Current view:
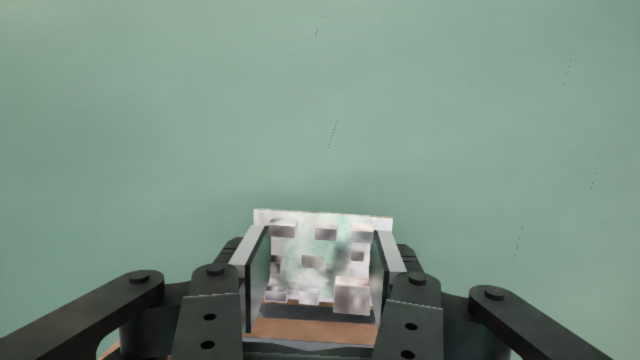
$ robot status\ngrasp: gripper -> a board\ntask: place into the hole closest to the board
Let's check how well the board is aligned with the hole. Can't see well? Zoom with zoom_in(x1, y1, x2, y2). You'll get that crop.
zoom_in(200, 80, 480, 360)
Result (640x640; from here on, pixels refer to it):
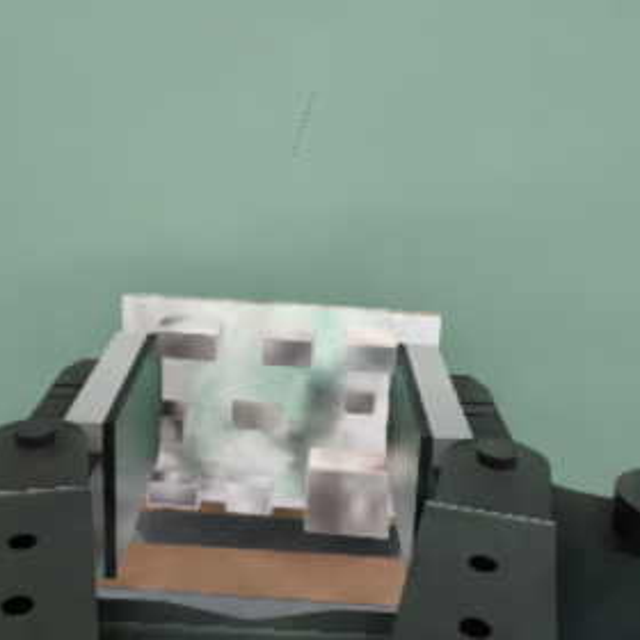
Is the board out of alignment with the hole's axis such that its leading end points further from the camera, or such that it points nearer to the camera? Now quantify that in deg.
further, 10.0°
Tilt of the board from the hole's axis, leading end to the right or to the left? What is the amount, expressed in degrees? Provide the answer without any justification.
left, 0.8°
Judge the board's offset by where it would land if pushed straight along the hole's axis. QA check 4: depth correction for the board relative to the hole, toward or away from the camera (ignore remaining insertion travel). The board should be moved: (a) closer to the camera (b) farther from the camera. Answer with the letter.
b
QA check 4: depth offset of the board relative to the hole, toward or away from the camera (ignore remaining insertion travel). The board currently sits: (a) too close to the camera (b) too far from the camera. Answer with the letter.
a
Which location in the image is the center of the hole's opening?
[271, 533]
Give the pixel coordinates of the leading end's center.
[271, 516]
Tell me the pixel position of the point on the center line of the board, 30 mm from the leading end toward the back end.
[276, 359]
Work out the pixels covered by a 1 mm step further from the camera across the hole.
2.6
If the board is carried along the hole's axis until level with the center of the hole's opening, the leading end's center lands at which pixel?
[271, 540]
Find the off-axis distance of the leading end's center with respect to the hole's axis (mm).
2.4 mm
